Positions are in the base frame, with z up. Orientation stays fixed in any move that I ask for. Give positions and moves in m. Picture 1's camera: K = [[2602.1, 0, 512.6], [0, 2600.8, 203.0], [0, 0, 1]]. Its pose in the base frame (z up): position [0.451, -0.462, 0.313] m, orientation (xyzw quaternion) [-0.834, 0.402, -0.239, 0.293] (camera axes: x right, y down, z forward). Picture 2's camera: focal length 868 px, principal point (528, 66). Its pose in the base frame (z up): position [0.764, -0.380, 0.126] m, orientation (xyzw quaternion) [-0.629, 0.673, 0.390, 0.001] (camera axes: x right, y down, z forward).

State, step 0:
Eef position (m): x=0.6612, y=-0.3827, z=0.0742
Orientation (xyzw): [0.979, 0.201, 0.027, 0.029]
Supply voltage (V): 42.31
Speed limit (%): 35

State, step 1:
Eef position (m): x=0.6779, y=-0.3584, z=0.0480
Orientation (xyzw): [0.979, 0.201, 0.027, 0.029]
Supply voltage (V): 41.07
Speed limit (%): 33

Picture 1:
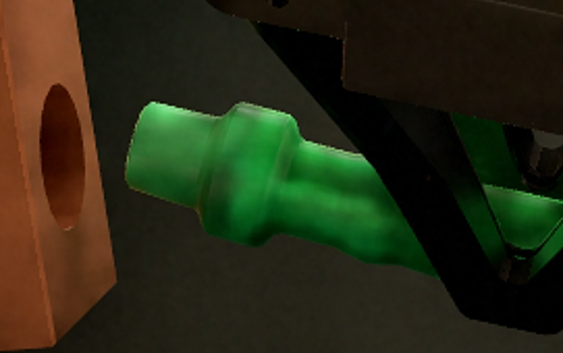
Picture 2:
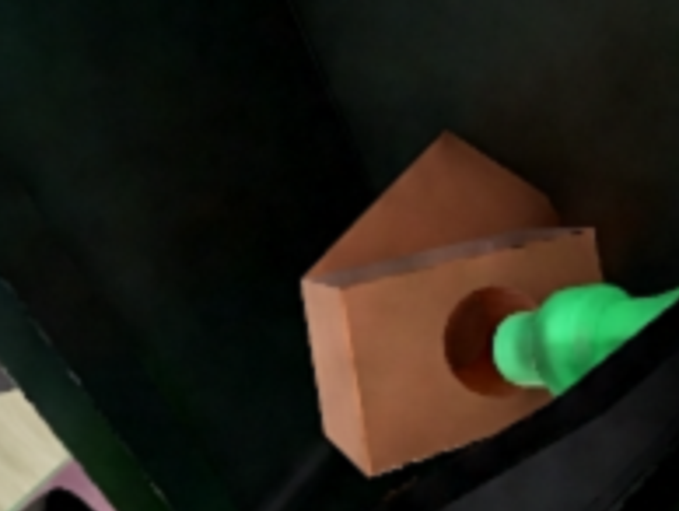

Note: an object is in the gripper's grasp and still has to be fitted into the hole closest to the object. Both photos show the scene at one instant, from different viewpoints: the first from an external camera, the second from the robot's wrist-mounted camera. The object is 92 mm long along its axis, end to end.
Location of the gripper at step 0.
x=0.6612, y=-0.3827, z=0.0742

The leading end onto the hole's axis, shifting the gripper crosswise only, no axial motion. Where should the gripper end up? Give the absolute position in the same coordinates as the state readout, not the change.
x=0.6775, y=-0.3589, z=0.0473

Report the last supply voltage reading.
41.07 V
